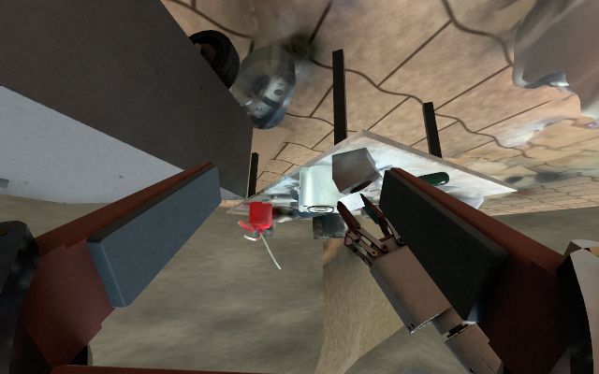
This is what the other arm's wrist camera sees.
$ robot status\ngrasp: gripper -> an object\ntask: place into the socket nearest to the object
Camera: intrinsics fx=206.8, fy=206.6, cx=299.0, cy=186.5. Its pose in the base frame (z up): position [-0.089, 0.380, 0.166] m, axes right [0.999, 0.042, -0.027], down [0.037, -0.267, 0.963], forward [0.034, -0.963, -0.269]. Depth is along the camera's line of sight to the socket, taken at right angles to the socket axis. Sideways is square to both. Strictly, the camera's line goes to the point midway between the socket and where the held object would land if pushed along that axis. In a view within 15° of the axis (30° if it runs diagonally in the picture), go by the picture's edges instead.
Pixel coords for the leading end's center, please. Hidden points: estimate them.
(348, 195)
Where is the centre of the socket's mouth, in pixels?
(360, 187)
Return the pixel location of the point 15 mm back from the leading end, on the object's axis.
(352, 203)
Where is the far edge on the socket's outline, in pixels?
(361, 189)
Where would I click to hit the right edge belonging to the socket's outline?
(371, 181)
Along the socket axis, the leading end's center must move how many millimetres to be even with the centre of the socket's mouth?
4 mm
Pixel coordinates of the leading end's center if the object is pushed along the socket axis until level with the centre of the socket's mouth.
(347, 193)
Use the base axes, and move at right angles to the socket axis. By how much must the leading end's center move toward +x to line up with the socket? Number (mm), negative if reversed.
22
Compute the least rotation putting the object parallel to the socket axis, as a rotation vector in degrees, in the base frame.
[-10, 3, 4]
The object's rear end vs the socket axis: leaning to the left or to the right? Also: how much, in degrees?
left, 6 degrees
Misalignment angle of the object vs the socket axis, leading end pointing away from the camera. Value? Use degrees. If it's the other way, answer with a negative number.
-9
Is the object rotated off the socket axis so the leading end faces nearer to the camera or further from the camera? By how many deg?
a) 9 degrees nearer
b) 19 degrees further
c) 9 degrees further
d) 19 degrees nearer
a
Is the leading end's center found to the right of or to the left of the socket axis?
left
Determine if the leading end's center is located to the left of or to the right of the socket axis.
left
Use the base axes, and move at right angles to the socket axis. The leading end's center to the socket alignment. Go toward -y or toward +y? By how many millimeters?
Unclear from this view: somewhere between 3 mm -y and 13 mm +y. A closer look or another angle would help.
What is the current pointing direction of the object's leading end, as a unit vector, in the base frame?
[-0.37, 0.05, -0.93]
